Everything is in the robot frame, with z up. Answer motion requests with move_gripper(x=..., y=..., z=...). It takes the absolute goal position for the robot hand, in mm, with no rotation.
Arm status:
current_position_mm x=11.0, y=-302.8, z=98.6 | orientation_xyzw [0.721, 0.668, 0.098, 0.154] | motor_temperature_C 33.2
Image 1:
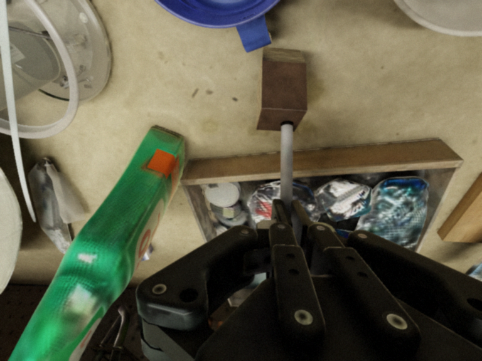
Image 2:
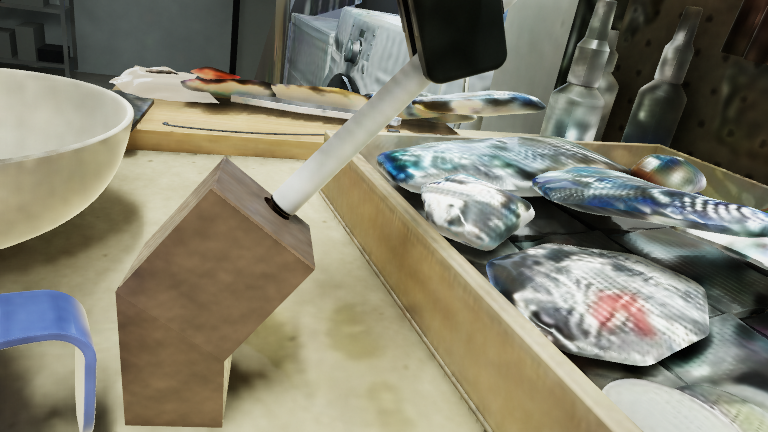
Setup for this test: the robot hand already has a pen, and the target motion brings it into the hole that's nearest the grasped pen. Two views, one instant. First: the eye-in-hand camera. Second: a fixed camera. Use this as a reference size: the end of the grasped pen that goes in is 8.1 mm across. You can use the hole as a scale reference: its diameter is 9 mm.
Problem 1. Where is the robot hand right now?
x=11.0, y=-302.8, z=98.6
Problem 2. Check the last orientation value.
[0.721, 0.668, 0.098, 0.154]
